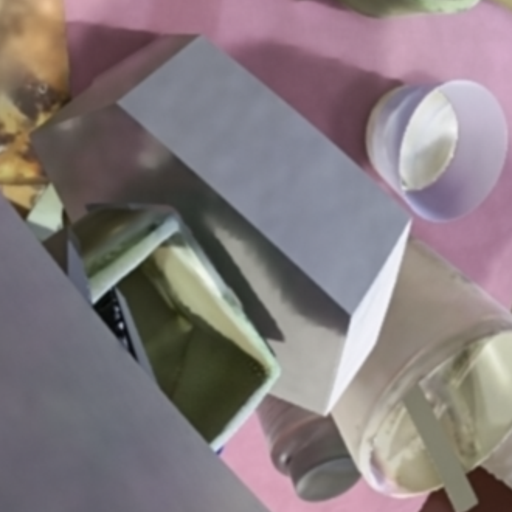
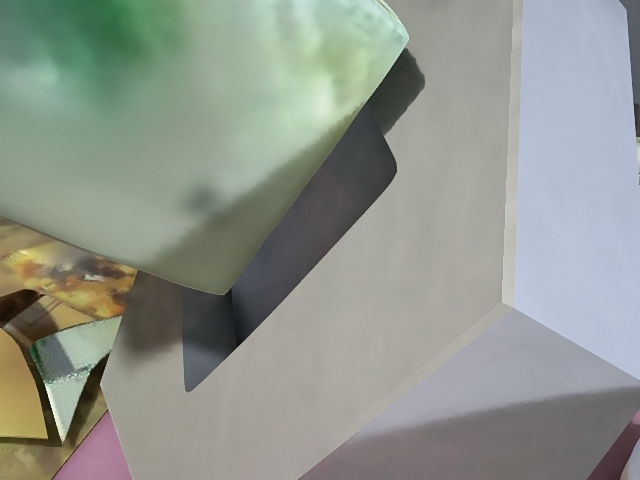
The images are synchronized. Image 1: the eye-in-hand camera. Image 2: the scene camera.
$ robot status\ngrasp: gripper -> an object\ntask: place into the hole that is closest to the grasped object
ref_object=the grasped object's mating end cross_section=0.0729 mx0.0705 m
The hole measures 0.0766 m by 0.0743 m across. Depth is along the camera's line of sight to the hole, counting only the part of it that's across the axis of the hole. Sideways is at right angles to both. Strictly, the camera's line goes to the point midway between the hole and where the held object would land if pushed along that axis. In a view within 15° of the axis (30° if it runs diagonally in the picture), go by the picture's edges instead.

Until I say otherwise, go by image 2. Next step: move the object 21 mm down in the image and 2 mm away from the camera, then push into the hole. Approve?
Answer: Not yet. Swing the object's rear end 3° up in the image and 3° towards the camera, pivoting on its leading end. Twist it 3° clockwise, as seen from its rear end. Then make that move, and push it straight in.
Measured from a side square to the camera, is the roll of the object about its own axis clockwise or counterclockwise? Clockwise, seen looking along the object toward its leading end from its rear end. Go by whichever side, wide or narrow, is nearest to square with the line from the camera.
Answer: Clockwise
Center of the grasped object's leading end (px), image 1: (183, 283)
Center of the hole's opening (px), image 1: (173, 277)
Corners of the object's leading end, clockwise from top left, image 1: (94, 203), (177, 207), (288, 374), (186, 329)
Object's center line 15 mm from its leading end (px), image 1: (151, 311)
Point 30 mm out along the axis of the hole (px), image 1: (119, 331)
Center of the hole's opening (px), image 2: (260, 195)
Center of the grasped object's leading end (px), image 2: (287, 110)
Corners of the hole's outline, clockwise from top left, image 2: (327, 18), (404, 178), (181, 404), (182, 204)
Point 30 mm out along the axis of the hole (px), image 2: (152, 136)
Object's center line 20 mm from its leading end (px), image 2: (214, 68)
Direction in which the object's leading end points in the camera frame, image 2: [0.80, 0.38, 0.47]
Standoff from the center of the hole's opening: 6 mm
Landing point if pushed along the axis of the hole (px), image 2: (305, 122)
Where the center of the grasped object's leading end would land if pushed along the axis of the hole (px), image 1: (193, 271)
